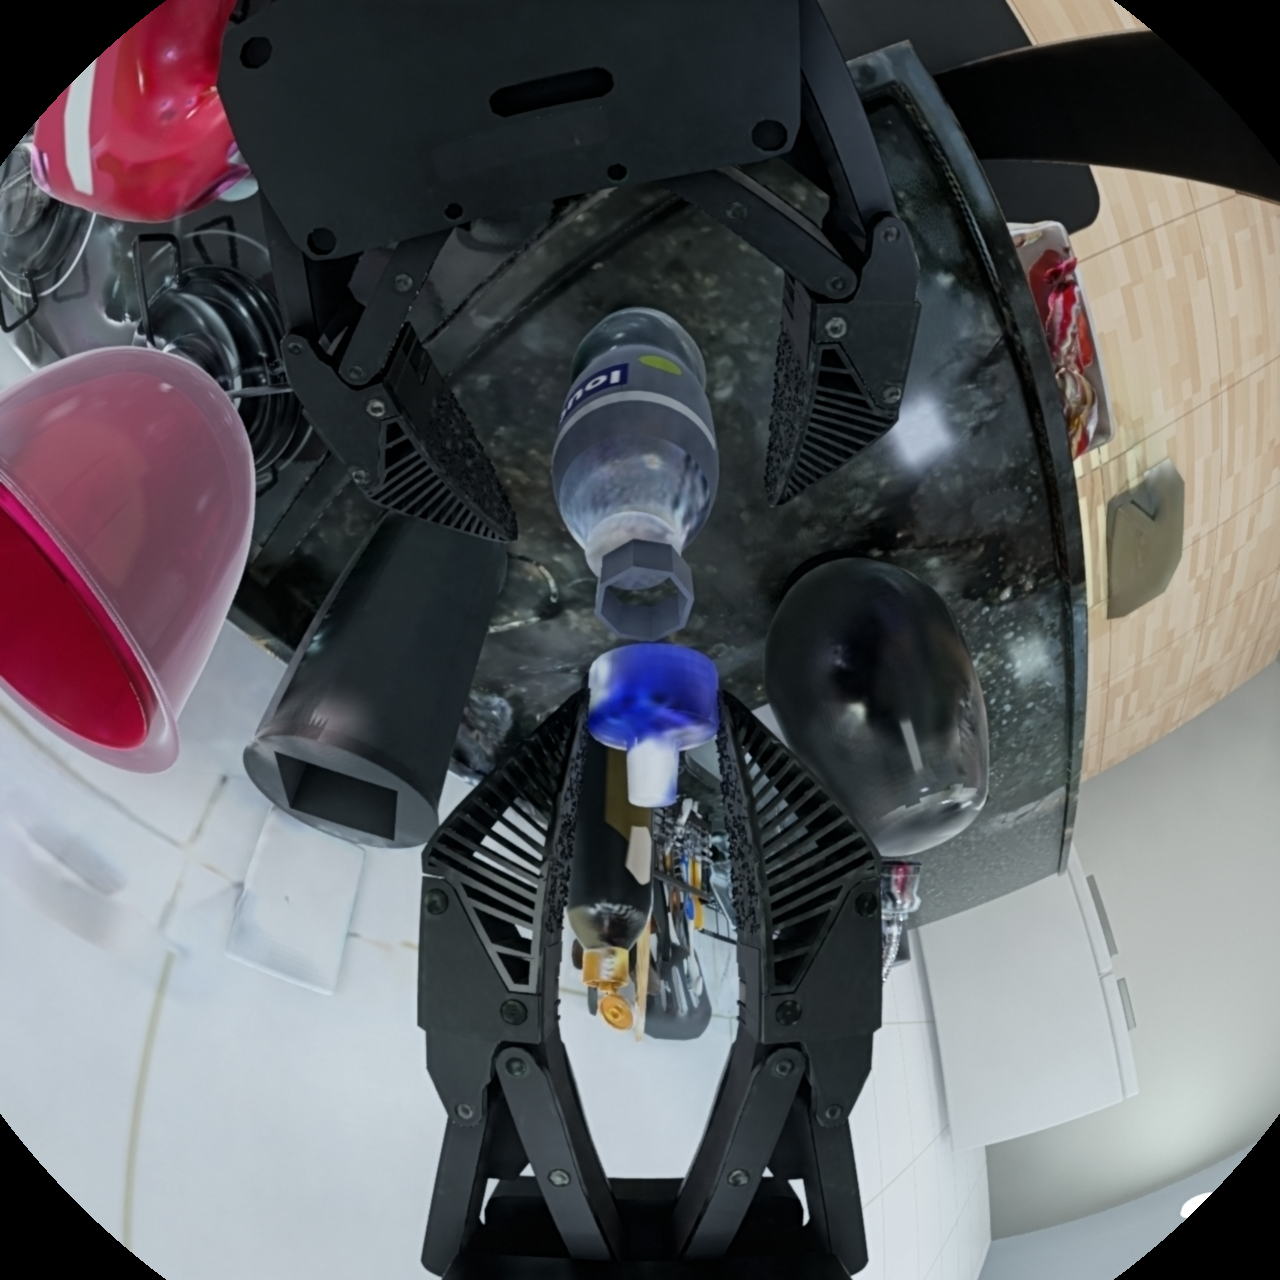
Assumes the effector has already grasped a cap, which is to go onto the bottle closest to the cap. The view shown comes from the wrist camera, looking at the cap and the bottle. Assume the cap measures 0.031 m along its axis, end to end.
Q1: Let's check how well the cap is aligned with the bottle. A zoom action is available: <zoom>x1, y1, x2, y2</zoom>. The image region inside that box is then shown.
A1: <zoom>420, 440, 840, 860</zoom>
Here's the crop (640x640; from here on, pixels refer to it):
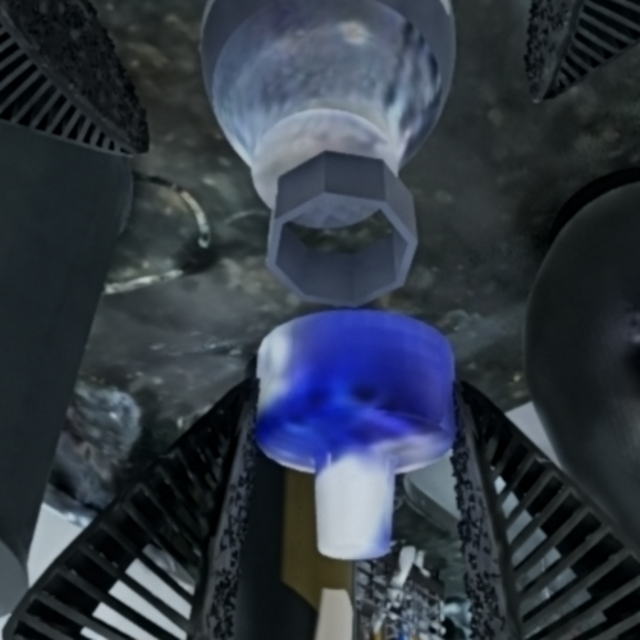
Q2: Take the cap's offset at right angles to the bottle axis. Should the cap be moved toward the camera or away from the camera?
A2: toward the camera
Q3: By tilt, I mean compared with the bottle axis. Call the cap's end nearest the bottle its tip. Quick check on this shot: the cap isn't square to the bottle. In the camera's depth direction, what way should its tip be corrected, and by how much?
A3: Away from the camera, 16°
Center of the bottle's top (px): (340, 253)
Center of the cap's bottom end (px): (355, 355)
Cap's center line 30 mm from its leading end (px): (354, 546)
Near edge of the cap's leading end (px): (355, 307)
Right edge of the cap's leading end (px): (452, 355)
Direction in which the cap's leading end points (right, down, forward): [0.02, -0.87, 0.50]
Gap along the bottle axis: 14.4 mm
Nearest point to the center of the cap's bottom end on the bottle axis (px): (340, 317)
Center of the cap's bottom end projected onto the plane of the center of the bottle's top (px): (354, 291)
